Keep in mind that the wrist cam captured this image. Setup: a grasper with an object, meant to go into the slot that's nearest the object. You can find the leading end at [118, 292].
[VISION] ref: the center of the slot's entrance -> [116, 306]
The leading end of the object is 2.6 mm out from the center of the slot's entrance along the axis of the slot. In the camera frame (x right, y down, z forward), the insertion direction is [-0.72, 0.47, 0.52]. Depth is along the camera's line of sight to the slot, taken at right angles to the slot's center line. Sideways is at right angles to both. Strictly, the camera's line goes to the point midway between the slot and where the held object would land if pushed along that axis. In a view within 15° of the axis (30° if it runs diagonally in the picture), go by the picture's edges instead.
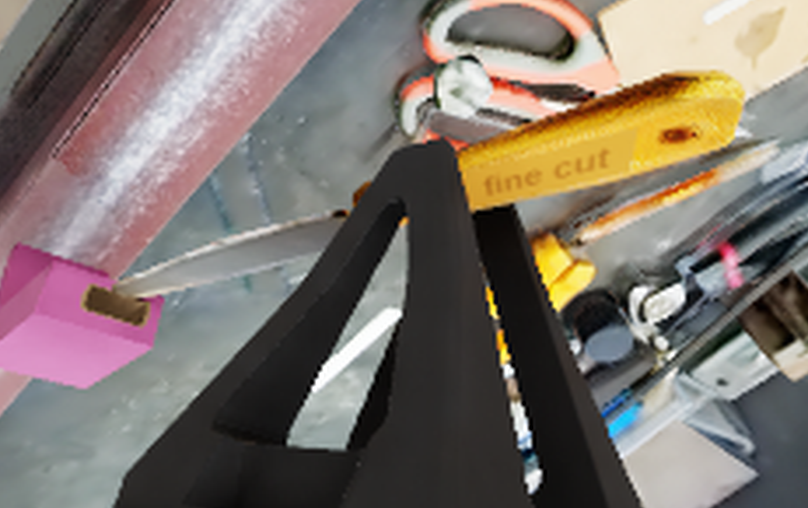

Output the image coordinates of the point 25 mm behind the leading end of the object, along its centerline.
[162, 279]
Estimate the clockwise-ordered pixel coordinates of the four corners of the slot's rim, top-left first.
[90, 284], [148, 303], [142, 326], [82, 308]
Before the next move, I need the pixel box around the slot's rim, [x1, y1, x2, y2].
[82, 284, 148, 326]
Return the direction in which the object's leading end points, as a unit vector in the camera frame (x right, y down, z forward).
[-0.79, 0.29, 0.54]
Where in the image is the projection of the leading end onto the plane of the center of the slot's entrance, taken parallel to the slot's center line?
[114, 295]
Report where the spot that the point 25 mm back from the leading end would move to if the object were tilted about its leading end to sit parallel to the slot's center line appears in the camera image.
[157, 263]
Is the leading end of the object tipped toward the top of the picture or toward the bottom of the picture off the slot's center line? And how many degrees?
11° up
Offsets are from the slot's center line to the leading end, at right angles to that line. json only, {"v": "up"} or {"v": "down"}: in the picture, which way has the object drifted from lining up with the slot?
{"v": "up"}
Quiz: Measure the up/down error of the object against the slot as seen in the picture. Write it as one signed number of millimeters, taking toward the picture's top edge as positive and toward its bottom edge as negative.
+3.3 mm
